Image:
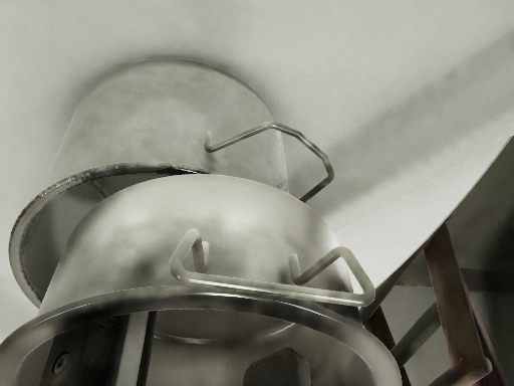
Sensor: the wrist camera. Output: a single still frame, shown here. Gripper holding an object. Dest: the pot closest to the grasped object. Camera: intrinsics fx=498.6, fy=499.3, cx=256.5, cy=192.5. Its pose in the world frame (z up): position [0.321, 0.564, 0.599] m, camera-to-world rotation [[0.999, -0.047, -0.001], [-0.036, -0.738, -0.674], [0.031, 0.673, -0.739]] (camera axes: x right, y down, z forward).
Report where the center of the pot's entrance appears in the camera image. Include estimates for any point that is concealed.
(163, 278)
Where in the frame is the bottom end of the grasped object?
(207, 269)
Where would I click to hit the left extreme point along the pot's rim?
(19, 268)
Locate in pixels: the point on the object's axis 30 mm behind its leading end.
(202, 356)
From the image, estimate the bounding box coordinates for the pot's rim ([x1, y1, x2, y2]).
[20, 175, 297, 349]
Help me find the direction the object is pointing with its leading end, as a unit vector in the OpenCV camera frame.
[-0.03, -0.68, 0.73]
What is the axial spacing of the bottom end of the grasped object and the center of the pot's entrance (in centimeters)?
0.28 cm
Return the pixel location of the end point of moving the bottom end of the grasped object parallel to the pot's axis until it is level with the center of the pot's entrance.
(207, 262)
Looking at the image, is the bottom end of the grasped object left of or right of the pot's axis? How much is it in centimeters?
Right, 1.39 cm
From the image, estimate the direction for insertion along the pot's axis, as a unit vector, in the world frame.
[0.00, 0.00, -1.00]
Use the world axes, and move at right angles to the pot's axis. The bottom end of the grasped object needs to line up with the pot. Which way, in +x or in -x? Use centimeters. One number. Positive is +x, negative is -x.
-1.56
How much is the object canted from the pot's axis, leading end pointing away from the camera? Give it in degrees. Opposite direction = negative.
-1
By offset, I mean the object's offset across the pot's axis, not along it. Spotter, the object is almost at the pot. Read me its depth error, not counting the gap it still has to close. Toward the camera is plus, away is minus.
+10.1 mm
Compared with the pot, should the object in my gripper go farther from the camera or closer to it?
It should go farther from the camera.
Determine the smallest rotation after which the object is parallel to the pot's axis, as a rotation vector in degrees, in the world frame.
[-1, 0, 0]
